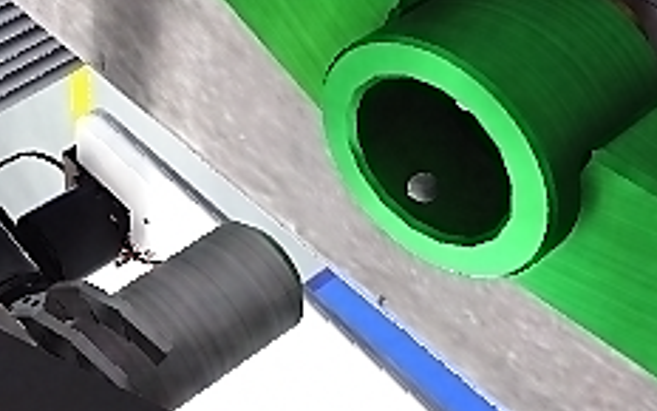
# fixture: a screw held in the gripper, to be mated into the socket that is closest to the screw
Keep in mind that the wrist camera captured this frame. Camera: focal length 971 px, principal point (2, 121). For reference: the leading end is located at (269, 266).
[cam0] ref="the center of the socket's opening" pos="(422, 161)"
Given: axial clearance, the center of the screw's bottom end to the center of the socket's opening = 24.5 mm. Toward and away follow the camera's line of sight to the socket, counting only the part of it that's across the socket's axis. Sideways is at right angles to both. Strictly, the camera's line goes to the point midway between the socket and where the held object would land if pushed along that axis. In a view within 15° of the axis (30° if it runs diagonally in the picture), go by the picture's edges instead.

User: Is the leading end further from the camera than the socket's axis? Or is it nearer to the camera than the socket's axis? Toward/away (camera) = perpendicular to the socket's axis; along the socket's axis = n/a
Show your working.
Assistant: Leading end at (269, 266), socket at (422, 161)
Gap along the axis ≈ 24.5 mm
Pushed straight in, it lands at (437, 151)
Its miss has a component of 17.6 px nearer to the camera
Scale that way ≈ 6.08 px/mm
Offset = 17.6 / 6.08 = 2.9 mm
=> Nearer

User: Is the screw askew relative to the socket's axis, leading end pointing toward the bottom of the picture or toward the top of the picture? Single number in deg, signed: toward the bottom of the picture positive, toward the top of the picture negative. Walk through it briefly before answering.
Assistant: Leading end at (269, 266)
10 mm back along its center line: (191, 318)
If it were straight, that would be at (192, 319)
The difference has a component of 1.3 px toward the top of the picture
At about 10.91 px/mm, that's 1.3 / 10.91 = 0.1 mm
Its back end leans asin(0.1 / 10) = 1° that way, so its leading end points toward the bottom of the picture
=> +1

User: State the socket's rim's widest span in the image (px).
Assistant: 191 px

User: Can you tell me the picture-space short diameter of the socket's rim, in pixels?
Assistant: 118 px

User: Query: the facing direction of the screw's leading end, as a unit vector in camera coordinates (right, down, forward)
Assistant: [0.83, -0.45, 0.32]

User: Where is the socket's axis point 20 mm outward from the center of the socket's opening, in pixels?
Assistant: (290, 252)

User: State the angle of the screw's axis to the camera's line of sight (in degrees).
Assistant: 63°

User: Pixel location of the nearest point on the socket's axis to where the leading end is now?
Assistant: (258, 274)
